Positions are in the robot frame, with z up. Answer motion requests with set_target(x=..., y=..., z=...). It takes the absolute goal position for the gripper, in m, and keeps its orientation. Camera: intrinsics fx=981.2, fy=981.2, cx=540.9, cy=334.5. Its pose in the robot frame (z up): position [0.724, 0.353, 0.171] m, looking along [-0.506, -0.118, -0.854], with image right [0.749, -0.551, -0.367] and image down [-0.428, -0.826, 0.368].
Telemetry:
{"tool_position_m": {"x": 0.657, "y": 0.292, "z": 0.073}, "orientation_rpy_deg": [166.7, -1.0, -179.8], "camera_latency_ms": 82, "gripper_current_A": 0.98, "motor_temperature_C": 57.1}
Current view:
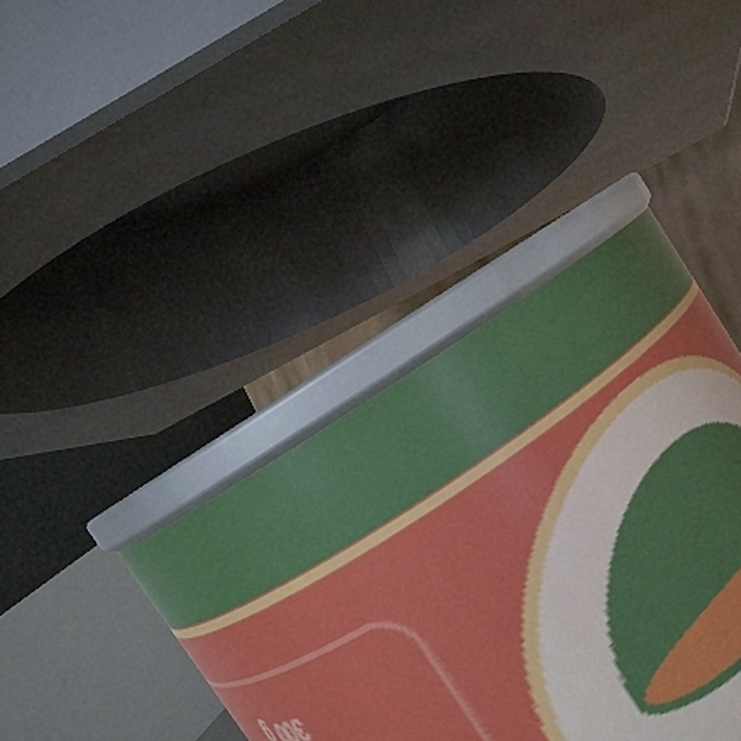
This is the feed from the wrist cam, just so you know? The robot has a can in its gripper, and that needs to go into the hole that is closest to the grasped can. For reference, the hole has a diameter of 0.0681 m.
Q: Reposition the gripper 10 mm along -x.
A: set_target(x=0.647, y=0.292, z=0.073)
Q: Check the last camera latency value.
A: 82 ms
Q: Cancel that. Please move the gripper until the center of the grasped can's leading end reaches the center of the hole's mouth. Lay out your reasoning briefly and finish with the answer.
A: Now at {"x": 0.657, "y": 0.292, "z": 0.073}
Move by {"x": 0.003, "y": 0.010, "z": 0.005}
x: 0.657 + 0.003 = 0.660
y: 0.292 + 0.010 = 0.302
z: 0.073 + 0.005 = 0.078
=> set_target(x=0.660, y=0.302, z=0.078)
